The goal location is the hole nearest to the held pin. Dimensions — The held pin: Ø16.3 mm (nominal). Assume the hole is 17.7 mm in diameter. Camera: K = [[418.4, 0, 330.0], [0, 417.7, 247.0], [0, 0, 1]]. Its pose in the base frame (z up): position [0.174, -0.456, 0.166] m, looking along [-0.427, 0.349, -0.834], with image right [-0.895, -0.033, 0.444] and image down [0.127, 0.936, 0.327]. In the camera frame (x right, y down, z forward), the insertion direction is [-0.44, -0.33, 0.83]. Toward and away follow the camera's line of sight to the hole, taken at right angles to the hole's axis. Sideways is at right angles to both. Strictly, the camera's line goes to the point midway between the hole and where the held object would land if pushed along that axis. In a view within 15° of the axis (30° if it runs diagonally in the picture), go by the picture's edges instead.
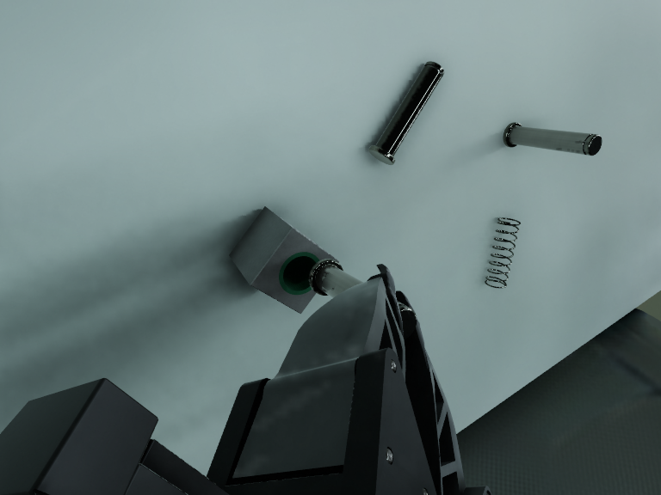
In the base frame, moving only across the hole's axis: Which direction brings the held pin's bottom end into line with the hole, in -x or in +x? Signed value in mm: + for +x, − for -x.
5
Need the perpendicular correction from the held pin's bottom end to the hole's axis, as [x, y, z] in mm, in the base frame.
[5.0, 4.4, 0.0]
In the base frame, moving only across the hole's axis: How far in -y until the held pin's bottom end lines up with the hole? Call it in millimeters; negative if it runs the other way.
-4
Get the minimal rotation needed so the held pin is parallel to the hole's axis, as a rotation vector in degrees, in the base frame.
[-7, 0, 0]
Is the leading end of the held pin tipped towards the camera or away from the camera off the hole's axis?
away
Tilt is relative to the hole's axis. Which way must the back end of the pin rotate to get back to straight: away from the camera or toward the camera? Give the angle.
Away from the camera, 6°
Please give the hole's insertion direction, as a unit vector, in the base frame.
[0.00, 0.00, -1.00]
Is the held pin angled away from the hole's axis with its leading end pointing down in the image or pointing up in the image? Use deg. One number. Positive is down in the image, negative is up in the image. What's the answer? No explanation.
5
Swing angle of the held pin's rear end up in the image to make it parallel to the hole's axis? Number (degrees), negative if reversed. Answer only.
-5
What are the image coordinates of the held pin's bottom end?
(325,276)
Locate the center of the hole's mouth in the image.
(300,273)
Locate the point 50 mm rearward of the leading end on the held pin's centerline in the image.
(388,316)
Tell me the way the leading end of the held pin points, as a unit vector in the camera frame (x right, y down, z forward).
[-0.44, -0.21, 0.88]
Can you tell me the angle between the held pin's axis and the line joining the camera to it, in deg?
30°
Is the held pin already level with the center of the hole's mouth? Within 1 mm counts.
no
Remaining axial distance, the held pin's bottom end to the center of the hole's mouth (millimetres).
16 mm
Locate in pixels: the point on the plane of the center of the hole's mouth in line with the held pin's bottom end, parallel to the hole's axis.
(310,263)
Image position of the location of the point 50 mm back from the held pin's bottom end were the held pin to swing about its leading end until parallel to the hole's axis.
(388,332)
